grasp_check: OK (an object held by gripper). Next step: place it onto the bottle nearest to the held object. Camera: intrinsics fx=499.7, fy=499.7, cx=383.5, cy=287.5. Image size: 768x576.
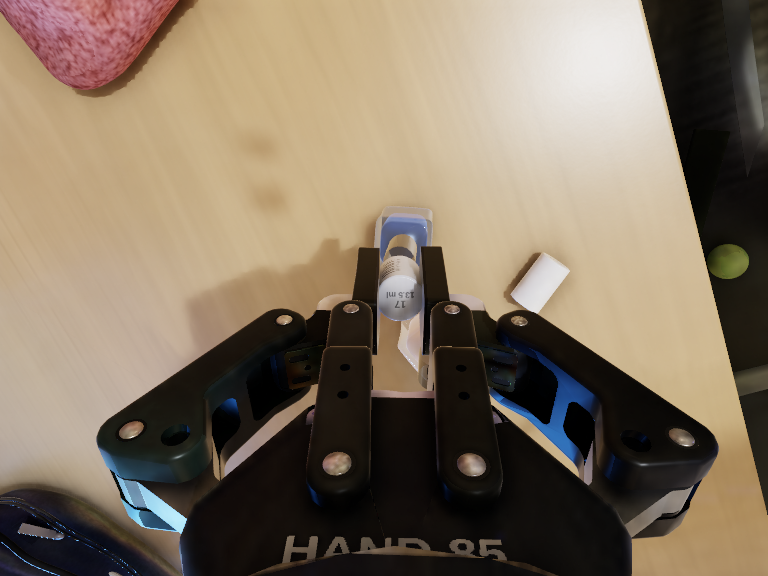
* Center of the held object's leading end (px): [399, 276]
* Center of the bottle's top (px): [399, 261]
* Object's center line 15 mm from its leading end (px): [399, 288]
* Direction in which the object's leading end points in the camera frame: [0.02, -0.29, 0.96]
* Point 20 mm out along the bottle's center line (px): [395, 275]
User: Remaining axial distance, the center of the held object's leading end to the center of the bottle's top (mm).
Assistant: Hard to tell when looking along the axis: probably 0 to 21 mm. A look from the side would help.
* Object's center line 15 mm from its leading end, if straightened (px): [396, 288]
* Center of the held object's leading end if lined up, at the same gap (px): [397, 269]
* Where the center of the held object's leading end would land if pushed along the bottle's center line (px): [401, 269]
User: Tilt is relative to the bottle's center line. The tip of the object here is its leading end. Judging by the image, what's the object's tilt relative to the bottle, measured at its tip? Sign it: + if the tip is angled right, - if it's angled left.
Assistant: -4.0°
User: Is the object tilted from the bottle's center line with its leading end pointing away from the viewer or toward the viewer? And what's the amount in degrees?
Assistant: 1.3° away
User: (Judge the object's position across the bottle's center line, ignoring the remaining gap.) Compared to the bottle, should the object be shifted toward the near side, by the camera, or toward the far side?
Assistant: Toward the near side, 2.9 mm.
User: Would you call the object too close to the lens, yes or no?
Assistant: No
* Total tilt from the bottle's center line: 4.2°
